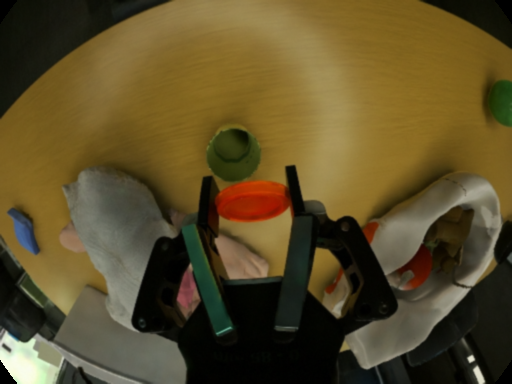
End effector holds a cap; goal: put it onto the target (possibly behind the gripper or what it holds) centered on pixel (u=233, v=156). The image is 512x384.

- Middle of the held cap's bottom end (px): [253, 199]
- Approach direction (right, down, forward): [-0.05, -0.46, 0.88]
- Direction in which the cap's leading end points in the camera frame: [-0.10, -0.88, 0.46]
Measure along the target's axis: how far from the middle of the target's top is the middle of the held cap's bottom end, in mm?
Hard to tell at this size: about 25 to 42 mm. A closer look would settle it.
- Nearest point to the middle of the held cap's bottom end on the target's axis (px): [231, 173]
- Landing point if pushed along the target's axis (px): [251, 178]
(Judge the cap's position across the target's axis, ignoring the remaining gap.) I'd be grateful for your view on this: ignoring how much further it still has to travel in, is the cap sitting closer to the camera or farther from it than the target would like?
farther
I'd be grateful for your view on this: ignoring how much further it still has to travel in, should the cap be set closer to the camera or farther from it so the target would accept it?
closer
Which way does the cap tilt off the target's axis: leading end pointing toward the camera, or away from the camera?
Toward
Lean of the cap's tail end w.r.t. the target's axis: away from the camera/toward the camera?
Away
